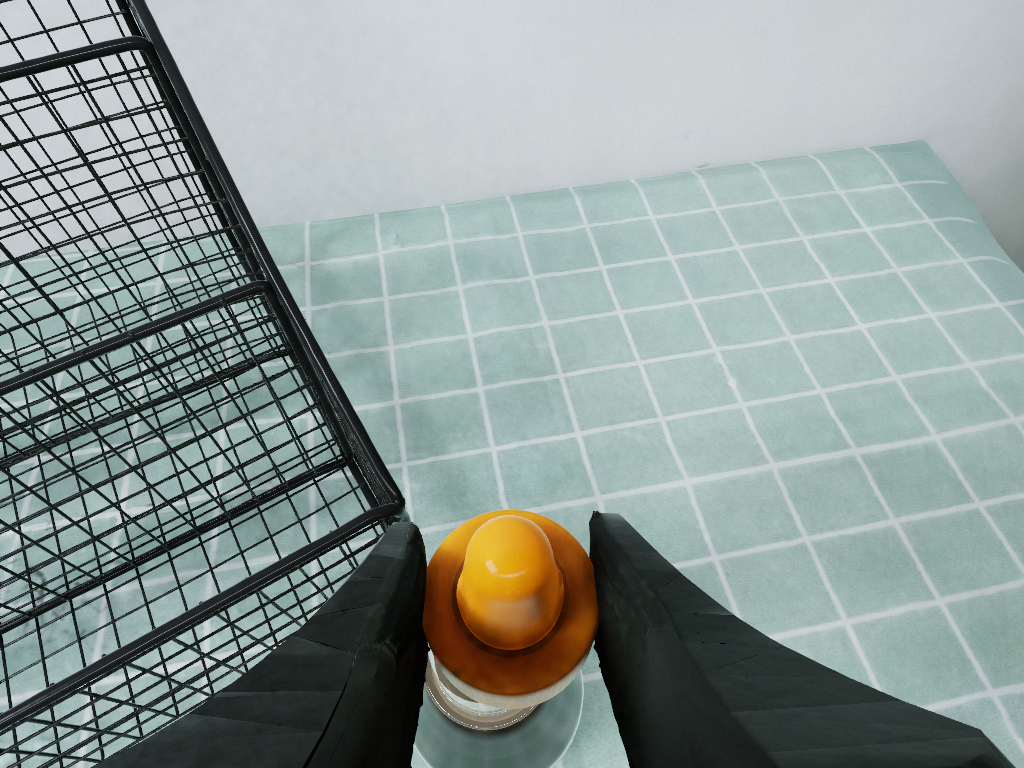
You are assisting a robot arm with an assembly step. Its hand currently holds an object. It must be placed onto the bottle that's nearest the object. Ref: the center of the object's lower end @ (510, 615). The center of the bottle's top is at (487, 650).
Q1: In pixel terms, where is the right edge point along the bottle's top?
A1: (542, 650)
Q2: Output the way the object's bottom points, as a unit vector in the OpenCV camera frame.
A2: [0.00, 0.51, 0.86]
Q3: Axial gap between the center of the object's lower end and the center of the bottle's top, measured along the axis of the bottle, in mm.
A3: Hard to tell when looking along the axis: roughly 30 to 47 mm. A look from the side would settle it.
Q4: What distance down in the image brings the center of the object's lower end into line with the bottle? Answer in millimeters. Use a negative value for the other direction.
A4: 0
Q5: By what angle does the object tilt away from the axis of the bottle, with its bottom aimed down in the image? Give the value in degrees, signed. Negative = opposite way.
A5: -3
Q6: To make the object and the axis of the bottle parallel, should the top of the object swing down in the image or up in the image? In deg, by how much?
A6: 3° up
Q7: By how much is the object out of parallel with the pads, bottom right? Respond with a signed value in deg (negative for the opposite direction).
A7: +1
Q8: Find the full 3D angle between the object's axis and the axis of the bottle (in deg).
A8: 3
